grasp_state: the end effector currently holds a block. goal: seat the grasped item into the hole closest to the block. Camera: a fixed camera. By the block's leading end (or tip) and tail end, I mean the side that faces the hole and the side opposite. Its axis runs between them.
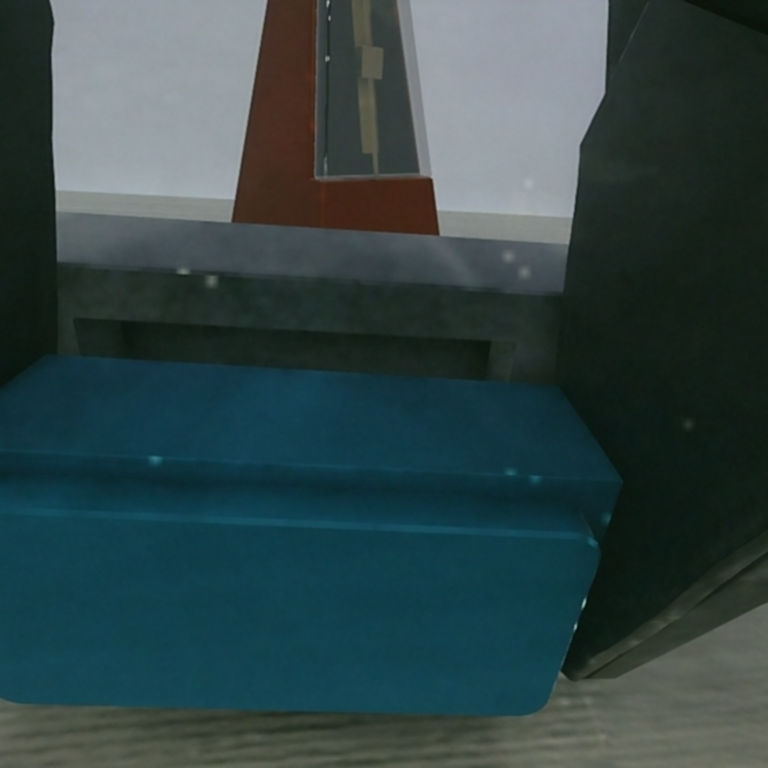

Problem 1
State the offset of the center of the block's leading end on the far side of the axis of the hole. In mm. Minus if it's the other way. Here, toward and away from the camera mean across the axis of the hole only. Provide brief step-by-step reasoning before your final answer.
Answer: Leading end at (302,474), hole at (299,425)
Gap along the axis ≈ 15.9 mm
Pushed straight in, it lands at (314,413)
Its miss has a component of 14.9 px toward the camera
Scale that way ≈ 5.22 px/mm
Offset = 14.9 / 5.22 = 2.9 mm
So: -2.9
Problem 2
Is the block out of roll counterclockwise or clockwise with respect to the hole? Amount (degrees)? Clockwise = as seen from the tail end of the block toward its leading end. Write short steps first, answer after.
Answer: Across its leading end, its midline runs from (59,462) to (533,486)
Matched to the hole, that would run from (59,465) to (534,483)
So it's rolled about 1° clockwise
So: 1° clockwise
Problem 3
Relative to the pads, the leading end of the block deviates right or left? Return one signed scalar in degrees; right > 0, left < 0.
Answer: 1
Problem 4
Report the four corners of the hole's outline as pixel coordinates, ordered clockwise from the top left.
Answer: (72,317), (516,341), (482,513), (111,498)
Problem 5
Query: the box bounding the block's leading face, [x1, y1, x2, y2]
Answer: [32, 352, 560, 569]
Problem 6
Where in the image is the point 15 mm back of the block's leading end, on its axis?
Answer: (287,557)
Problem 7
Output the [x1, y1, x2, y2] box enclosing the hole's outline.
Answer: [72, 317, 516, 513]
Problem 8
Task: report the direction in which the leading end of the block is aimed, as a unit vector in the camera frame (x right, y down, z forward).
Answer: [-0.02, -0.46, 0.89]
